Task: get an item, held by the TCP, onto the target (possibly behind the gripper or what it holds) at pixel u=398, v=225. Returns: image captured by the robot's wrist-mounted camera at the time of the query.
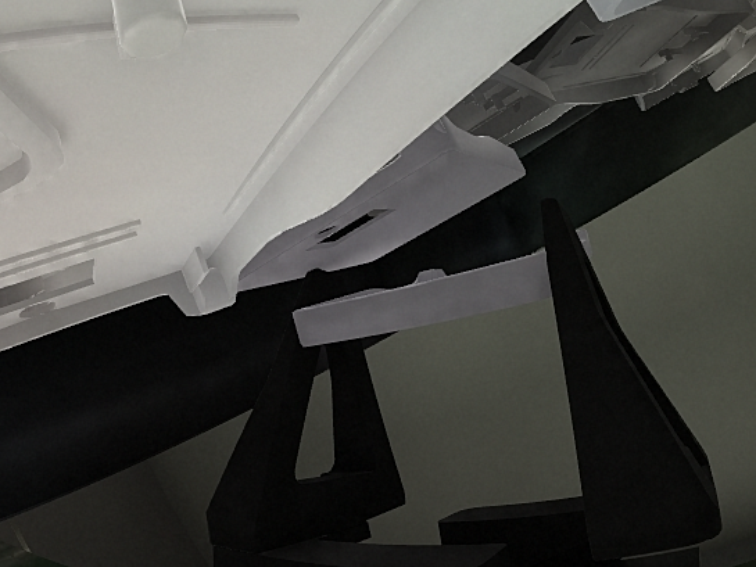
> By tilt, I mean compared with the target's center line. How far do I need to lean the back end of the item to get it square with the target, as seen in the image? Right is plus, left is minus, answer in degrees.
13°
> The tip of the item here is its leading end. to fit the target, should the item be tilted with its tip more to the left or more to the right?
left
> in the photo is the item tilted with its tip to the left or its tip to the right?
right
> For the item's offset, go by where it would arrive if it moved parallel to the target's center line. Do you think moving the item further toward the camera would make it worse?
No
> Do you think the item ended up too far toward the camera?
No
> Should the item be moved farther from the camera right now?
No
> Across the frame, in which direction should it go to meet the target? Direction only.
left
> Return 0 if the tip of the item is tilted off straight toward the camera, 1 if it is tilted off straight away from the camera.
0
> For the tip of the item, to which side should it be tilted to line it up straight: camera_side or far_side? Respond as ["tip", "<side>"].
["tip", "far_side"]
